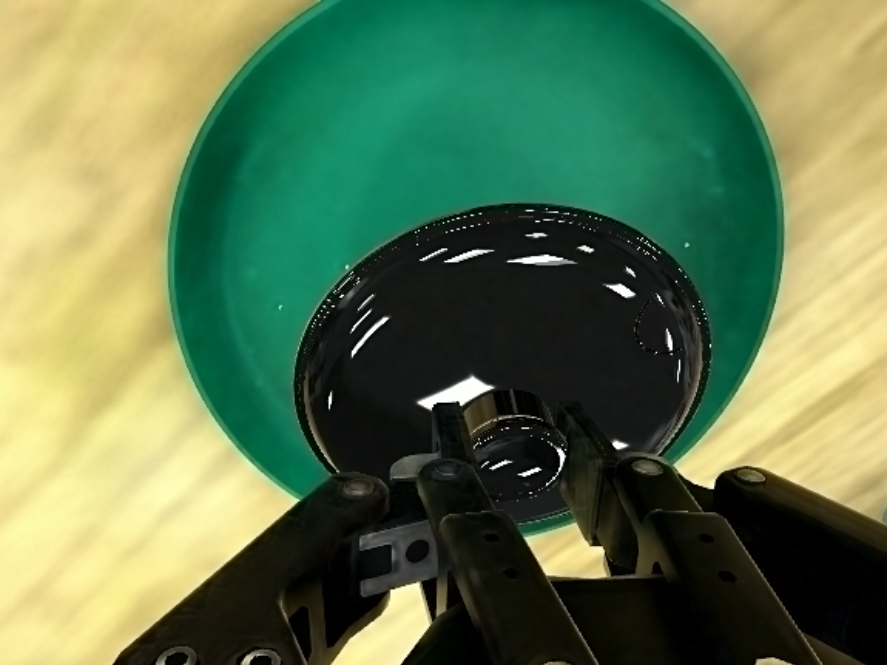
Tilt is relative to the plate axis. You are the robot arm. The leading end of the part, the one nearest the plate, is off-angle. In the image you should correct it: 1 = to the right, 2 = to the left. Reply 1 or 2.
2

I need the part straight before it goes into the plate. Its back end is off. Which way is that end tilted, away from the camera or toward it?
Away from the camera.

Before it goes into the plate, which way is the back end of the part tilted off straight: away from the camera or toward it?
The back end is tilted 11° away from the camera.

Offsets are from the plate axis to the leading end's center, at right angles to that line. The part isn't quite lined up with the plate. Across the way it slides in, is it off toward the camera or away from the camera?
away

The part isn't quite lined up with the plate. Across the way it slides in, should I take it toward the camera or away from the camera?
toward

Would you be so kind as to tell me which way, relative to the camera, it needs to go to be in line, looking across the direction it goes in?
Toward the camera
